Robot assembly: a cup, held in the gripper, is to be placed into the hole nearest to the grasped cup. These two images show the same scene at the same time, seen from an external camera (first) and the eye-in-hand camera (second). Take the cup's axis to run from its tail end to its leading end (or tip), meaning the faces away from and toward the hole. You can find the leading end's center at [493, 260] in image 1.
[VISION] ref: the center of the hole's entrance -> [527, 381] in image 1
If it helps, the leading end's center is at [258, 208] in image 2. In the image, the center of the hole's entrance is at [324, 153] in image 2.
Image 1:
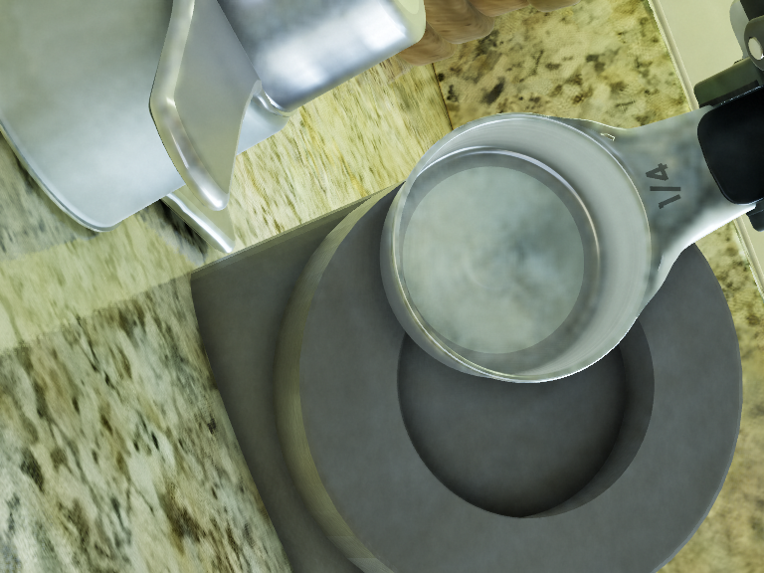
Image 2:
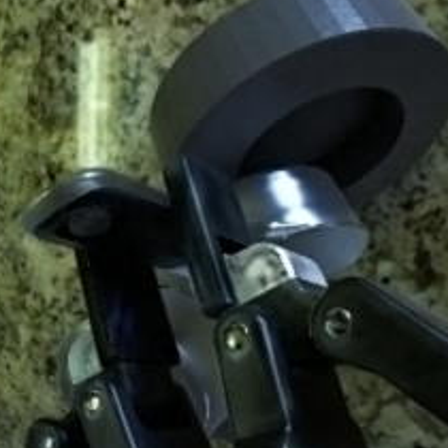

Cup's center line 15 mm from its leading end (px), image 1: [511, 252]
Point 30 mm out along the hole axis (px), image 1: [573, 373]
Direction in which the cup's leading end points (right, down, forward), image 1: [-0.23, 0.11, 0.97]
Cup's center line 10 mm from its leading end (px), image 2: [269, 233]
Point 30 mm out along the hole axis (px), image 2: [363, 224]
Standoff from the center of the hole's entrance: 5 mm
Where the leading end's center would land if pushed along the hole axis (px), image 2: [254, 197]
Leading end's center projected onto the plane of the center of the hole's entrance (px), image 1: [486, 262]

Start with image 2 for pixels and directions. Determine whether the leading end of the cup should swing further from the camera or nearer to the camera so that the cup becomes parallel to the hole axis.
Further

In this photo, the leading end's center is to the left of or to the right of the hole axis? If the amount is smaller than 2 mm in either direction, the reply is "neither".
Left

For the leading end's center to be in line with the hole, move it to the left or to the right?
Right

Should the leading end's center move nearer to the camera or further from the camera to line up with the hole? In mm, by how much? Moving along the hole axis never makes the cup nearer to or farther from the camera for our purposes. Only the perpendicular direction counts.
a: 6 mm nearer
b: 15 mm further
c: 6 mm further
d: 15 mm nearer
a

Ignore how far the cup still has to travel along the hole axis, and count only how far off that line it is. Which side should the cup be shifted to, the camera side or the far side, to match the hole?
The camera side, 6 mm.
